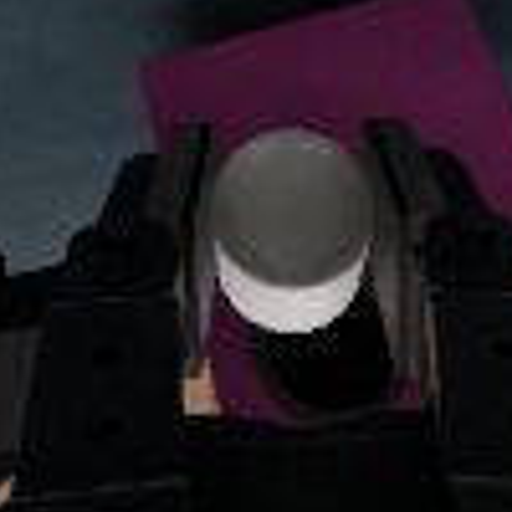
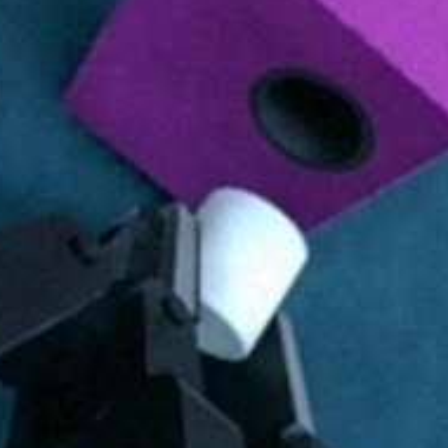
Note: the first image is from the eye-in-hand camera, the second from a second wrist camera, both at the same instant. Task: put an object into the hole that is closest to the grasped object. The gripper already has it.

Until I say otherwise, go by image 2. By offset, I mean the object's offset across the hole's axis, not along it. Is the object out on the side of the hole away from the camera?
Yes
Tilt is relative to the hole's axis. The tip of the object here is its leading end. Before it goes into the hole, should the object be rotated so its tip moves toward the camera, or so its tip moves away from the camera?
It should be rotated so its tip moves away from the camera.
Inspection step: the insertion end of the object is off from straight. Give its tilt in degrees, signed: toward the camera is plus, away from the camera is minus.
4°
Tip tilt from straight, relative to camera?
4° toward the camera.
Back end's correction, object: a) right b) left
a
